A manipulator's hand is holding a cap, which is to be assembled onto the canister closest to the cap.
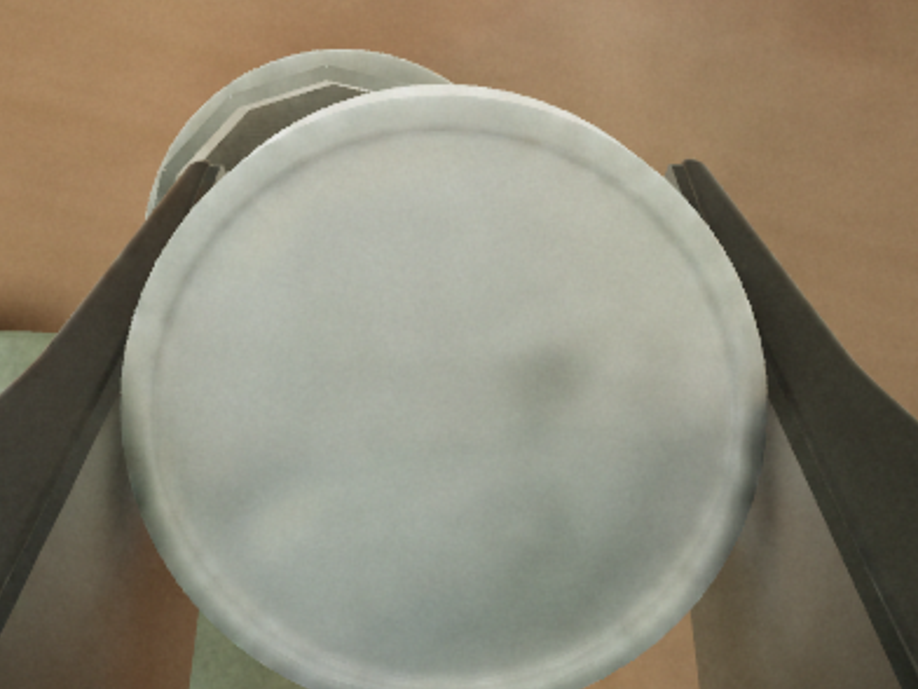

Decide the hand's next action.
Tilt the cap's tail end 5° toward the top of the picture, pivoting on its leading end. Shift the cap 9.8 mm to the left and 5.6 mm toward the top of the picture. Then guide it straight on.

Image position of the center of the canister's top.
(333, 260)

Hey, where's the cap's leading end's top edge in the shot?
(441, 83)

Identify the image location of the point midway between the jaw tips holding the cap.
(432, 183)

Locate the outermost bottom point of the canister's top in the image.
(333, 447)

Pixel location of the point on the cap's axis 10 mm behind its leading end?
(440, 413)

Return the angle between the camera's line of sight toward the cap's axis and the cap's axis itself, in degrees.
15°

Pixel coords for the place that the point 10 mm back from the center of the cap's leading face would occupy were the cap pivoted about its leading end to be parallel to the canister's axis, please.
(440, 399)

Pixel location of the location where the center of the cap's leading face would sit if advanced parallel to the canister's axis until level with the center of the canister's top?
(438, 321)
